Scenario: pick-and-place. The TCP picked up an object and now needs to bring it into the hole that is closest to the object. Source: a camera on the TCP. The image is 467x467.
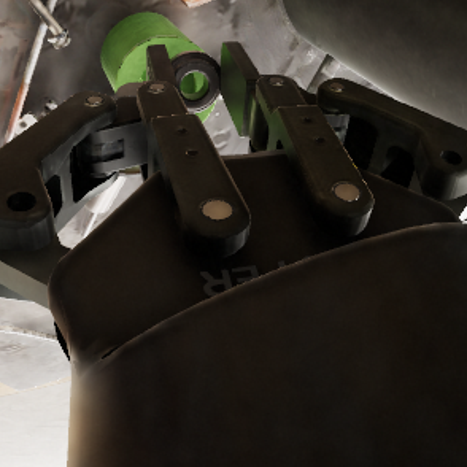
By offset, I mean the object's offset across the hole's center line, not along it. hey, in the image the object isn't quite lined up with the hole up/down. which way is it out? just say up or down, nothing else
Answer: up
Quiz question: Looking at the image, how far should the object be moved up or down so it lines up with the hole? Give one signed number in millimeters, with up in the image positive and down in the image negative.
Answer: -5.8 mm
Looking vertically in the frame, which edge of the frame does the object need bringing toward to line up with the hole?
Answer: The bottom edge
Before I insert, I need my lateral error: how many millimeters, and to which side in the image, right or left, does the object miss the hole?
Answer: 8.4 mm, right
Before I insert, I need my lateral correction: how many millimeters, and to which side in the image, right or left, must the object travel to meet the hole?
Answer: 8.4 mm, left
